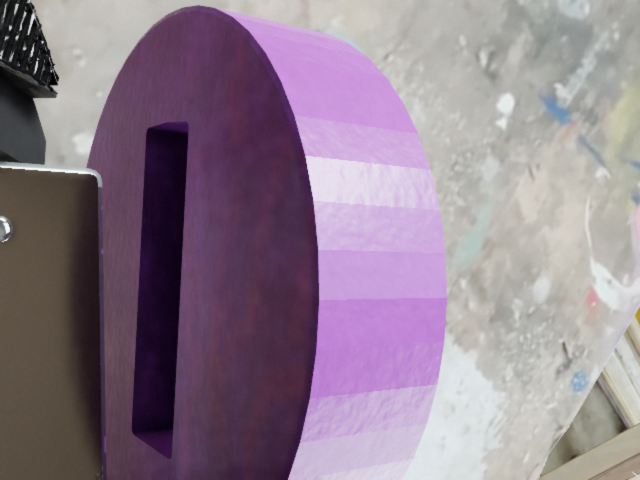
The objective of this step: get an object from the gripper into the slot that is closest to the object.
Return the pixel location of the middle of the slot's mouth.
[158, 285]
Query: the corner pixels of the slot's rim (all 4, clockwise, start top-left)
[146, 126], [189, 119], [171, 461], [131, 433]
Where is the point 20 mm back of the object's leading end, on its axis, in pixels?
[9, 340]
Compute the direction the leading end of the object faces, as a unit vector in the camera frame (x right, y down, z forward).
[0.78, 0.02, 0.63]
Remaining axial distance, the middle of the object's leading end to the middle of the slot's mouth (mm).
15.8 mm
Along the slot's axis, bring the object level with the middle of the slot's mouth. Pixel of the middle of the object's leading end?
[154, 332]
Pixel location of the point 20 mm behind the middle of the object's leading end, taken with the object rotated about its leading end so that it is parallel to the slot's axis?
[7, 339]
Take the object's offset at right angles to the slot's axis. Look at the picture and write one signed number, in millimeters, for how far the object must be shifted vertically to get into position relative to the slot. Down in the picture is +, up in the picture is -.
-12.1 mm
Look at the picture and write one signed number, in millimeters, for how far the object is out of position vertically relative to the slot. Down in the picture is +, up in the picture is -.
+12.1 mm
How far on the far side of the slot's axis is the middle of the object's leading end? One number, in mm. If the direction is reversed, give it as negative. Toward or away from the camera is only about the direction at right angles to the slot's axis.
+2.7
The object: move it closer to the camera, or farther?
Closer
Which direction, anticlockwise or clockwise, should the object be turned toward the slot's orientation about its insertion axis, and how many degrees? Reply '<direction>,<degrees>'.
clockwise,7.8
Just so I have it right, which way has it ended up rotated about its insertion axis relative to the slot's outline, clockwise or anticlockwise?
Anticlockwise
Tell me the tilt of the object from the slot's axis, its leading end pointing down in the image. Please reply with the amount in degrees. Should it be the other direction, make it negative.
-0.9
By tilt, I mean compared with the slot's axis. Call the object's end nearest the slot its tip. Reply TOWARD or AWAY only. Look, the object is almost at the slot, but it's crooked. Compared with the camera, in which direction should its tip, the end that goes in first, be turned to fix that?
TOWARD
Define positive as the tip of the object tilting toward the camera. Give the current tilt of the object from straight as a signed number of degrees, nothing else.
-3.4
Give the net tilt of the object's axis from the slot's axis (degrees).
3.5°
